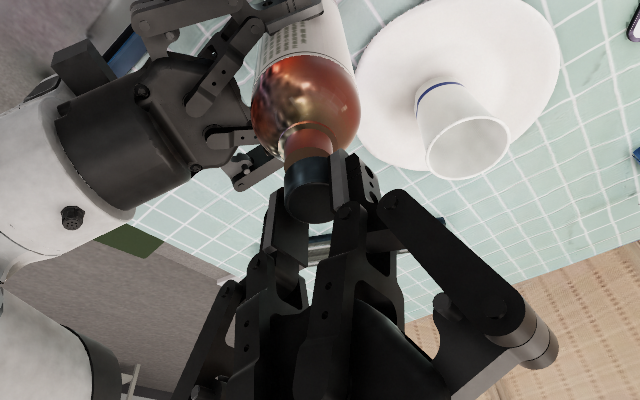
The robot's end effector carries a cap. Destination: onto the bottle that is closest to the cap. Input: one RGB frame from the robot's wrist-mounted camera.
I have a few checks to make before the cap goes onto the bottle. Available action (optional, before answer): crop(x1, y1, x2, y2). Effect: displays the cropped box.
crop(280, 120, 380, 220)
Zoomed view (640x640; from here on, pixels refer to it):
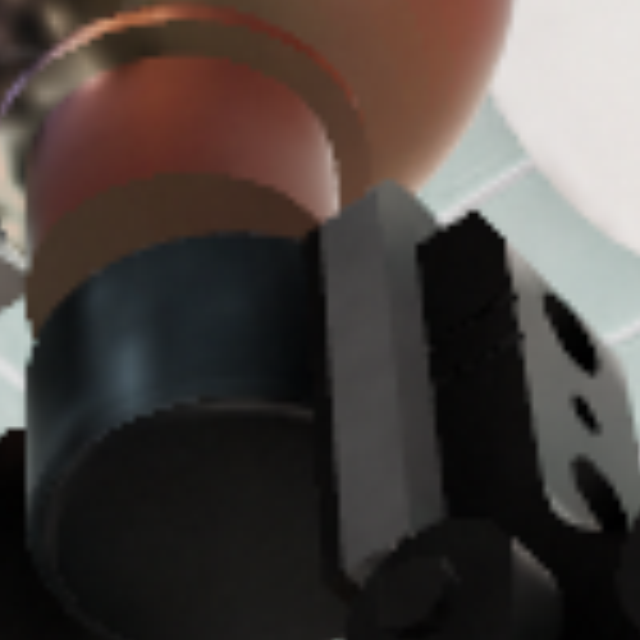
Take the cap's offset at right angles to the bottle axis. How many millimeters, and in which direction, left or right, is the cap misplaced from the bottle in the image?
2.6 mm, right
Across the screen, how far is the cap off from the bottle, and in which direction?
2.6 mm to the right
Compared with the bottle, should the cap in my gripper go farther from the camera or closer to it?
It should go closer to the camera.
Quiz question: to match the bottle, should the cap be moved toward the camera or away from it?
Toward it
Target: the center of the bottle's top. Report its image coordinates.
[186, 299]
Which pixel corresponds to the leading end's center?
[226, 383]
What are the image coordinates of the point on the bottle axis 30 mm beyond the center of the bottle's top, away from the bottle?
[203, 596]
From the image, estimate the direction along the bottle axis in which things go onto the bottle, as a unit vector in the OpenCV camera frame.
[-0.06, -0.74, 0.67]
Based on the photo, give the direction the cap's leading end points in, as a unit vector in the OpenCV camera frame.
[-0.07, -0.74, 0.67]
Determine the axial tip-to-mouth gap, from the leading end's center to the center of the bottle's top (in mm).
6.5 mm
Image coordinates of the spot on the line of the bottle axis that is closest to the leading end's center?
[190, 357]
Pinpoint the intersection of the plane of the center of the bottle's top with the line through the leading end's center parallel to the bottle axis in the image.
[222, 325]
